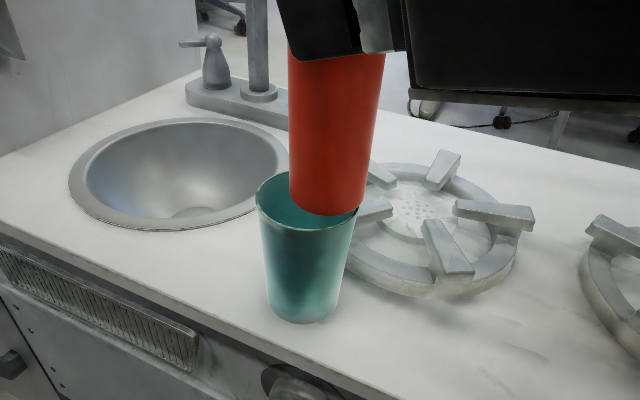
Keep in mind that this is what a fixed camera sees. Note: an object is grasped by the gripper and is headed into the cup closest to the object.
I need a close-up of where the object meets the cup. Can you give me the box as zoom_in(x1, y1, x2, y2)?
zoom_in(190, 20, 460, 290)
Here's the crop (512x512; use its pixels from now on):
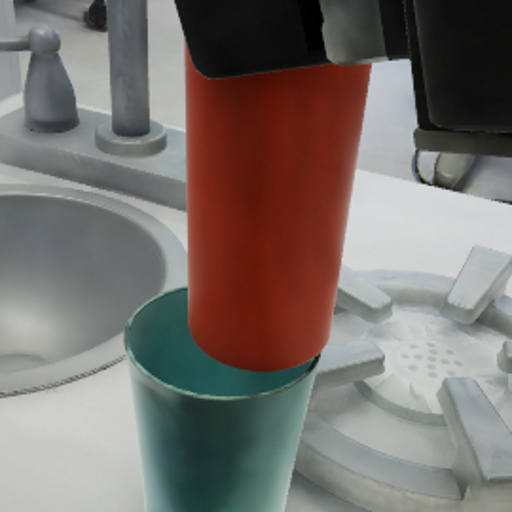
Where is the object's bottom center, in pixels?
(259, 325)
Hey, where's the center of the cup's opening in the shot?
(223, 334)
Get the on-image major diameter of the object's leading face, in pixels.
142
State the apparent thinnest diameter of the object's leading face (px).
90
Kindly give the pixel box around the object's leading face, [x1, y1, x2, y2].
[188, 283, 330, 373]
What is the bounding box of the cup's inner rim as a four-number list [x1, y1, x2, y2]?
[129, 284, 317, 395]
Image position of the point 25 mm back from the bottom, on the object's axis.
(265, 237)
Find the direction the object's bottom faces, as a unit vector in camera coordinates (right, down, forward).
[-0.04, 0.76, 0.65]
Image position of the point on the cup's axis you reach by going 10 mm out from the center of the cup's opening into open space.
(225, 299)
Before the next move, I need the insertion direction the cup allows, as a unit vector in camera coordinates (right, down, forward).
[-0.06, 0.80, 0.59]
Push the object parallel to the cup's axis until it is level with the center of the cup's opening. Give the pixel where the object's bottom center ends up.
(258, 332)
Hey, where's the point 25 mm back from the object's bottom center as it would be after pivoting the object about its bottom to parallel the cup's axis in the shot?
(267, 233)
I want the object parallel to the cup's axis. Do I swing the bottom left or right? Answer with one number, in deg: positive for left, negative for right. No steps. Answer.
1.0
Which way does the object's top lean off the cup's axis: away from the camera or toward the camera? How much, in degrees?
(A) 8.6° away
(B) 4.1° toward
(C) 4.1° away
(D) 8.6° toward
B
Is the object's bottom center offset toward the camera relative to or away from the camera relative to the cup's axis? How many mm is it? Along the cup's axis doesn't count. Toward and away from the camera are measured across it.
2.0 mm away
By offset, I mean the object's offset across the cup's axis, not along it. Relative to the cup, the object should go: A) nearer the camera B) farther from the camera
A
